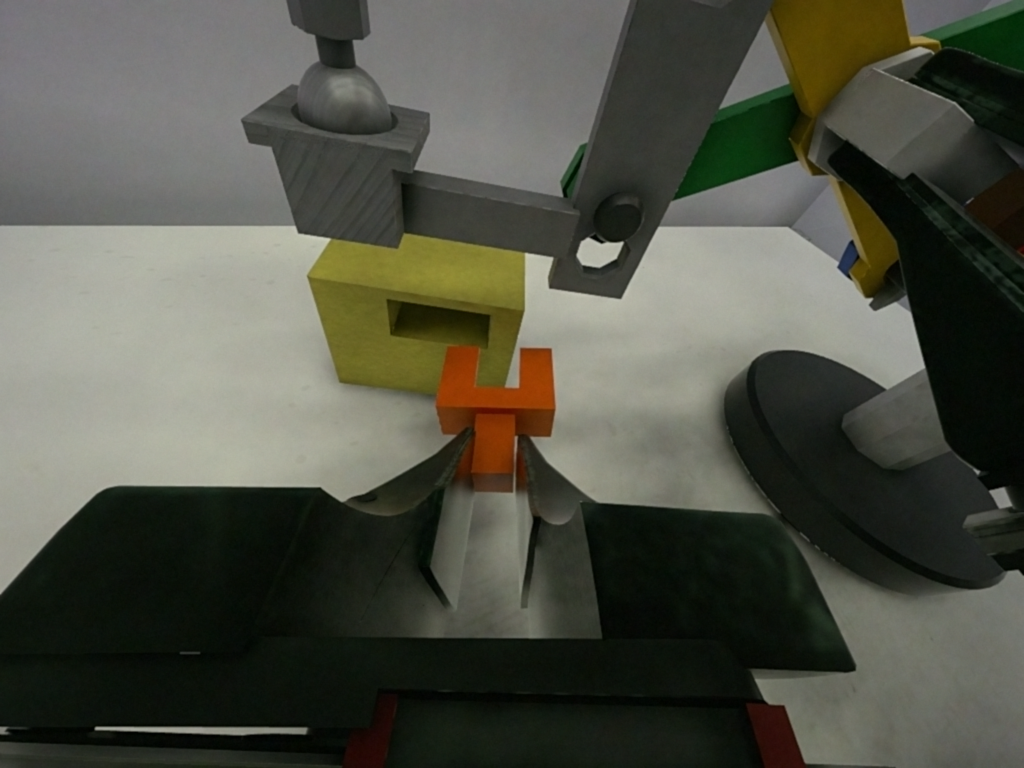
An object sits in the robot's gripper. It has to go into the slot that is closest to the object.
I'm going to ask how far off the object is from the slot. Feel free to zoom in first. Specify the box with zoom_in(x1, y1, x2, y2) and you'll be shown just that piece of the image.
zoom_in(270, 180, 620, 530)
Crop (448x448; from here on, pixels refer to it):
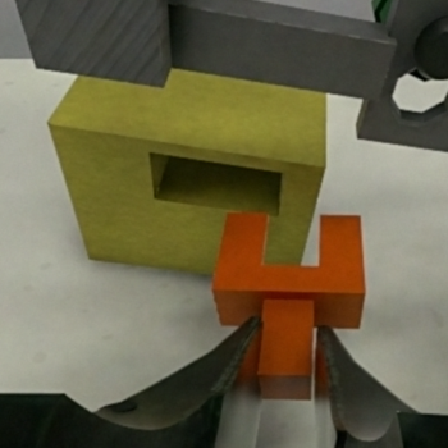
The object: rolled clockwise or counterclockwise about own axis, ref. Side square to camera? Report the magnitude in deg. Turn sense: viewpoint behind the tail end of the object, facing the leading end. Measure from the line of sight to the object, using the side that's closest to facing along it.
3.8° counterclockwise
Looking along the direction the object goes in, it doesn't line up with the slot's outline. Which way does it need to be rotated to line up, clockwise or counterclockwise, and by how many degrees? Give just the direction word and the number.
clockwise 9.8
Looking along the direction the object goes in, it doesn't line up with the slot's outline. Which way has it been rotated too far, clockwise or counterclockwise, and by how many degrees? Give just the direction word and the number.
counterclockwise 9.8
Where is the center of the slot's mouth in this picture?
x=217, y=186
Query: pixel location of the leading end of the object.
x=294, y=233
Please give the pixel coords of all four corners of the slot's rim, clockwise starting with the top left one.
x=148, y=151, x=285, y=173, x=278, y=217, x=154, y=199
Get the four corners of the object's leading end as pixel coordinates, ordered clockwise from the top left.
x=227, y=211, x=360, y=214, x=356, y=253, x=234, y=250
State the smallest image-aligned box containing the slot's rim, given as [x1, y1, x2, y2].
[148, 151, 285, 217]
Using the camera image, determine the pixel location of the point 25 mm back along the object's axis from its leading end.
x=290, y=286
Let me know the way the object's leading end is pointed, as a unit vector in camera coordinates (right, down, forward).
[0.03, -0.76, 0.65]
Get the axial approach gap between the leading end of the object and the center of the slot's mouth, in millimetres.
20.4
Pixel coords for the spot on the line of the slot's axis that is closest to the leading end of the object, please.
x=209, y=223
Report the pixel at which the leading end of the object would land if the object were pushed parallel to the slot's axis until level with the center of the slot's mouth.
x=296, y=196
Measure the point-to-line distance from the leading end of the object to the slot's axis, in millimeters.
31.6
